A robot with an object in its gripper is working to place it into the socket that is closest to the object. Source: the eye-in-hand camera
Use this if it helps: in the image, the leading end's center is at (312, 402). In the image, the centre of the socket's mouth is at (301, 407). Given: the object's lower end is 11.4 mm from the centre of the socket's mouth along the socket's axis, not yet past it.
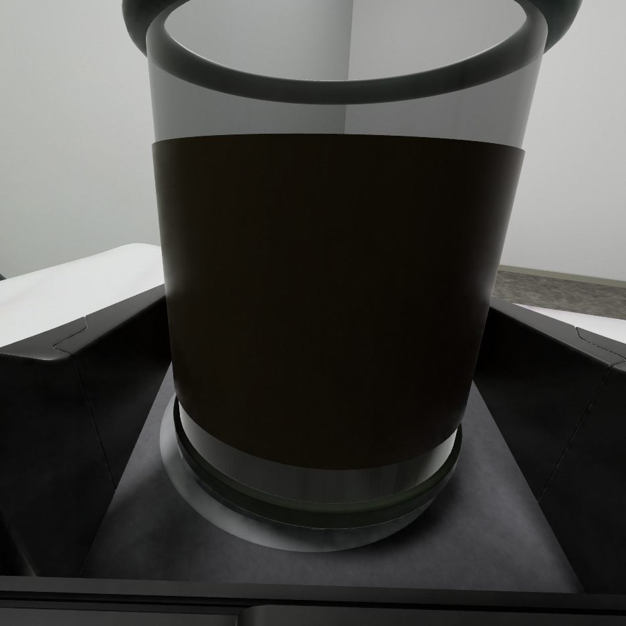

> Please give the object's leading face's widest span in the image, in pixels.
286

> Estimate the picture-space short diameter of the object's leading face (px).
184

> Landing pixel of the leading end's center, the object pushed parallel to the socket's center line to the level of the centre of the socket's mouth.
(311, 431)

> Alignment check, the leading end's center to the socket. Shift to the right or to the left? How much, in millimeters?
4 mm left

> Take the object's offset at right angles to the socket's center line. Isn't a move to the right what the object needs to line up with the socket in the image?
No

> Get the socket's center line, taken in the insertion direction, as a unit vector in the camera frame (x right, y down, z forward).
[-0.01, 0.94, 0.35]

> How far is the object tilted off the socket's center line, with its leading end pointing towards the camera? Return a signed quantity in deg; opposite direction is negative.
+3.8

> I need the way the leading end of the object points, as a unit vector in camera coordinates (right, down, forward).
[-0.03, 0.96, 0.29]

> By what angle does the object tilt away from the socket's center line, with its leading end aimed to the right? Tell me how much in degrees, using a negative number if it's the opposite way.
-0.5

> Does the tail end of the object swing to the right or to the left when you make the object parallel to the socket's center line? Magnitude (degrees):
0.5° left

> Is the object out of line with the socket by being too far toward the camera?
Yes

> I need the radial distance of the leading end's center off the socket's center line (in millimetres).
12
